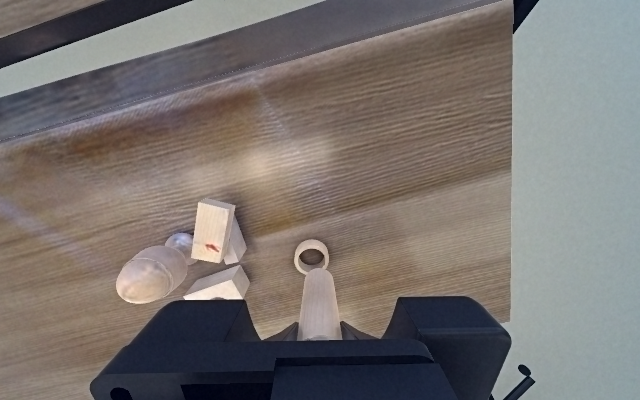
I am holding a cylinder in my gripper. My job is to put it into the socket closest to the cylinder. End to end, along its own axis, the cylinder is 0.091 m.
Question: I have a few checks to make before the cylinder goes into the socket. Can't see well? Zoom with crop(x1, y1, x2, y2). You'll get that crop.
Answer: crop(230, 210, 410, 390)
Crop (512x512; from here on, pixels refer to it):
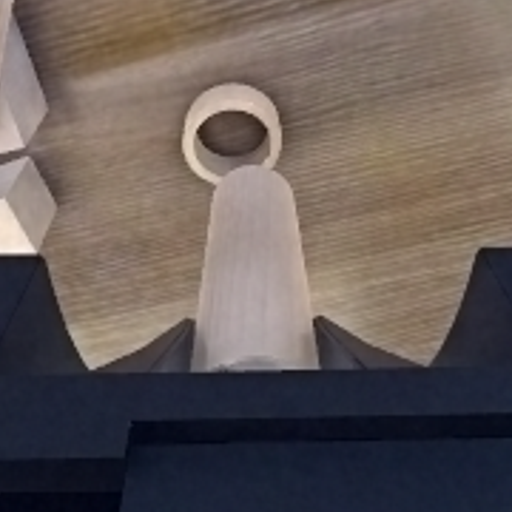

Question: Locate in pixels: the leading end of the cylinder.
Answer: (253, 204)

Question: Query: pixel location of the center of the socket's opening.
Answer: (232, 144)

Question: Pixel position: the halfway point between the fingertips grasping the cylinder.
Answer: (249, 332)

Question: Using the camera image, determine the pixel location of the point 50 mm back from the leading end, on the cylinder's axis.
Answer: (253, 294)

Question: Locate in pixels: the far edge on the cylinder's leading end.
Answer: (253, 243)

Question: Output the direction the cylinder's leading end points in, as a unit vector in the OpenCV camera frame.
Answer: [-0.01, -0.10, 1.00]

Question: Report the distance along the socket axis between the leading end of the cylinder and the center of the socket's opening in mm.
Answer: 32.9 mm

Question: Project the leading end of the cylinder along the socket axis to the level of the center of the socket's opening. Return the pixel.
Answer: (250, 152)

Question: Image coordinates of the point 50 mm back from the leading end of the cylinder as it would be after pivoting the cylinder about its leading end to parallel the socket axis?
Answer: (259, 321)

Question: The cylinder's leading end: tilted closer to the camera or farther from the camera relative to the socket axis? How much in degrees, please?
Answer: farther, 10°

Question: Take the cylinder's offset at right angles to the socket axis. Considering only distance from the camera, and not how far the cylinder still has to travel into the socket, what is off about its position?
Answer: It is too far from the camera

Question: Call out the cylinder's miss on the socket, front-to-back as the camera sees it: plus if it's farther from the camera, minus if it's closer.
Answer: +4.3 mm

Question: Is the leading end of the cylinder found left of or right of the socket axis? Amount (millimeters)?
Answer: right, 7.6 mm

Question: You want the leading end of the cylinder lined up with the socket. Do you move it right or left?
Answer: left
